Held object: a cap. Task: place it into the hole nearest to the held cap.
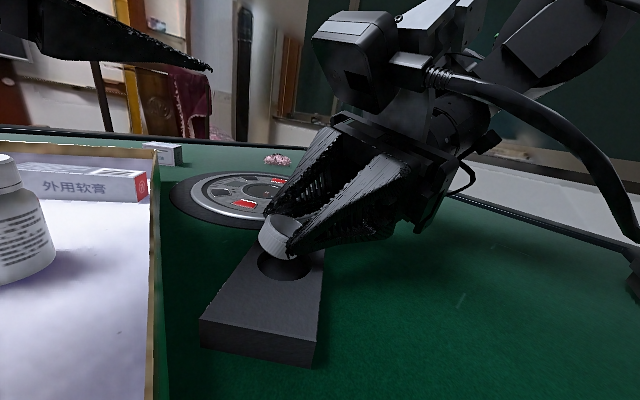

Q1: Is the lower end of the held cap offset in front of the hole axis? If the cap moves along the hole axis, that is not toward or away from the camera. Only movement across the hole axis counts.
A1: No
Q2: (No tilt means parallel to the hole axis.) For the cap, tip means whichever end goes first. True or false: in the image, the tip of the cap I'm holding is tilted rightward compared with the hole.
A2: False
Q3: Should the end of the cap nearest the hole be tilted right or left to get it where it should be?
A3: right
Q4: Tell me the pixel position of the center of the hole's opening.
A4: (285, 261)
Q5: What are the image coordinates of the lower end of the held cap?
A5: (278, 244)
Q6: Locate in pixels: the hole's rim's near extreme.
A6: (283, 281)
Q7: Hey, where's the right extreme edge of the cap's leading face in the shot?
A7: (297, 252)
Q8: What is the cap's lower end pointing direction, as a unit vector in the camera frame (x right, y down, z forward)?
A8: [-0.50, 0.82, 0.27]
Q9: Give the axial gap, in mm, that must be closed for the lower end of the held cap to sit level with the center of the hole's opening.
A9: 7.5 mm
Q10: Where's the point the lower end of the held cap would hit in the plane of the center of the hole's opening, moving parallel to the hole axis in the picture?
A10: (277, 253)
